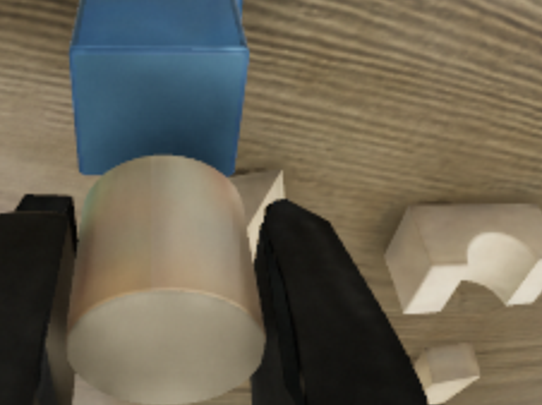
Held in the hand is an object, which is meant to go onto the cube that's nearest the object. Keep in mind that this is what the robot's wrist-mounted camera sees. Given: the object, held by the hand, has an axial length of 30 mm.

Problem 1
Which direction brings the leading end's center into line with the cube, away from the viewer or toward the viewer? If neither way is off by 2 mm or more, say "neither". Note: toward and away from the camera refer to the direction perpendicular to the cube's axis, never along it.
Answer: toward

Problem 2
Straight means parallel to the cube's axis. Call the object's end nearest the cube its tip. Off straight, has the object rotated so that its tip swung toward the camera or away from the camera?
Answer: Away from the camera

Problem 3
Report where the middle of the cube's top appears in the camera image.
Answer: (157, 119)

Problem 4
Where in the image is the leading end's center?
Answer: (163, 218)

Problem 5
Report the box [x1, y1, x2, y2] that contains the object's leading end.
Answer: [82, 153, 243, 274]

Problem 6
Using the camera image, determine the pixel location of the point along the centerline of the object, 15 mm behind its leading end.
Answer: (164, 281)

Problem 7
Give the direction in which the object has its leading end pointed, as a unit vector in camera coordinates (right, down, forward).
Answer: [-0.04, -0.53, 0.85]

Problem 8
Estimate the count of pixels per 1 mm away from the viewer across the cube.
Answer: 4.6

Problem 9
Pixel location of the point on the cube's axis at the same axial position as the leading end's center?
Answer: (158, 154)

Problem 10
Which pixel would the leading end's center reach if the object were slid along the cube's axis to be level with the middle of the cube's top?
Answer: (162, 183)
